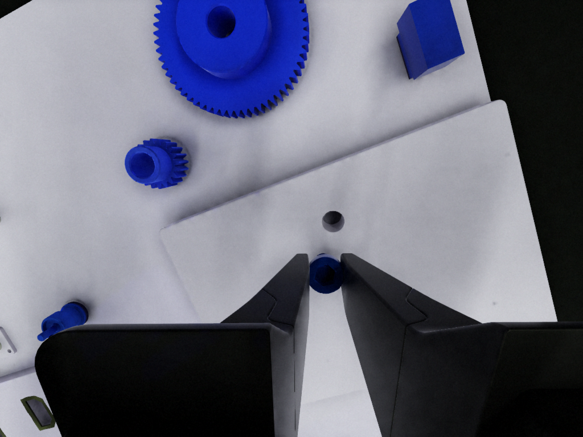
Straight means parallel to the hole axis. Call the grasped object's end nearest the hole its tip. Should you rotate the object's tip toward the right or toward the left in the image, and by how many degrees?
Toward the right, 2.2°

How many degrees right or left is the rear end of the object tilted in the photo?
2.2° right.

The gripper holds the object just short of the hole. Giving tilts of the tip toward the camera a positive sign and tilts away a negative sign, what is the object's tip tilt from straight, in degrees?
-11.8°

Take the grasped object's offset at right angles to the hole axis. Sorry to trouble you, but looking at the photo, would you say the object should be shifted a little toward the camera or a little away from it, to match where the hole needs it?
toward

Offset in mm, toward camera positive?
-17.3 mm

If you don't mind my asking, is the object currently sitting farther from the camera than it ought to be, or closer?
farther

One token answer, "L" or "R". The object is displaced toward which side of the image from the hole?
L

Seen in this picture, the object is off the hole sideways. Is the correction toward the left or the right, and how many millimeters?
Toward the right, 6.1 mm

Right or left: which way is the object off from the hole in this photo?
It's off to the left.
